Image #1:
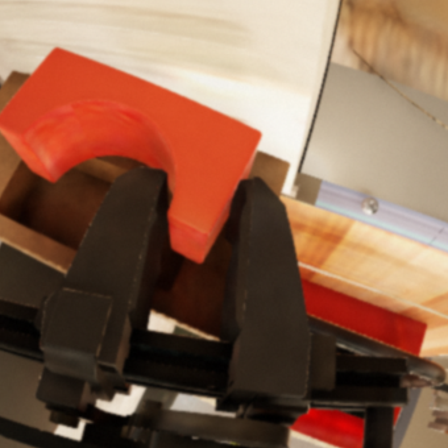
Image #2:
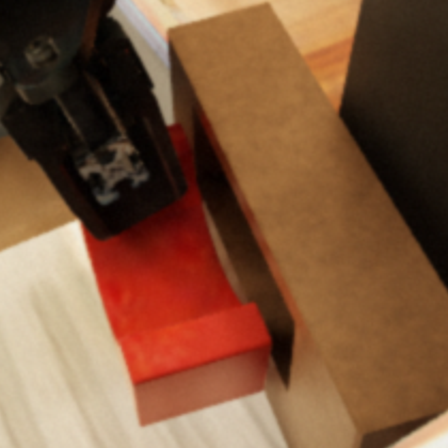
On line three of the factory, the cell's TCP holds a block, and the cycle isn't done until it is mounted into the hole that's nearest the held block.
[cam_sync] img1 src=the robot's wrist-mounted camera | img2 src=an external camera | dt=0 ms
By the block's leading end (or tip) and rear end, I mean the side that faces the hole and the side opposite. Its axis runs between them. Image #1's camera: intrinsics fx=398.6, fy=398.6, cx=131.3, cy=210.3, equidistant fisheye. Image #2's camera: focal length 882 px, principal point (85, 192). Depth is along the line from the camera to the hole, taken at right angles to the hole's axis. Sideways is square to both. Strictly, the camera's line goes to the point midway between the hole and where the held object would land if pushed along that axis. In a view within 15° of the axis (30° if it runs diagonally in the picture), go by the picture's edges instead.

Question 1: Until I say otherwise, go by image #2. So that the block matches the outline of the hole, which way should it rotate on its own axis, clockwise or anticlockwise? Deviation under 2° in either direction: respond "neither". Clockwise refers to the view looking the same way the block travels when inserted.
anticlockwise
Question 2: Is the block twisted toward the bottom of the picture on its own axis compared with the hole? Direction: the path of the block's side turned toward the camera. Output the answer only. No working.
yes
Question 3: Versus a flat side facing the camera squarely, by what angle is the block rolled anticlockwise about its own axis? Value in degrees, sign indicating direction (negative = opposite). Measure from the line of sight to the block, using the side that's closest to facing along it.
+28
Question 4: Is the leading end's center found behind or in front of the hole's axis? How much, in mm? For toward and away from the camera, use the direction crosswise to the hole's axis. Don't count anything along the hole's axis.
behind, 15 mm
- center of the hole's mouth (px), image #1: (95, 206)
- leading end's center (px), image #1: (134, 175)
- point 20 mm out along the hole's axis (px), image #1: (79, 180)
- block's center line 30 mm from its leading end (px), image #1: (119, 123)
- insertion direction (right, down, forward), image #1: [0.12, 0.32, 0.94]
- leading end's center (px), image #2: (221, 252)
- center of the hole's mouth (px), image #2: (237, 241)
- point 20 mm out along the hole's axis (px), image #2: (150, 265)
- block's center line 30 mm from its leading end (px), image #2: (100, 287)
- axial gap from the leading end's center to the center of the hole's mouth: 1 mm
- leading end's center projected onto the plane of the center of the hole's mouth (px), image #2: (227, 251)
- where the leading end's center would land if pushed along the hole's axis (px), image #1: (134, 177)
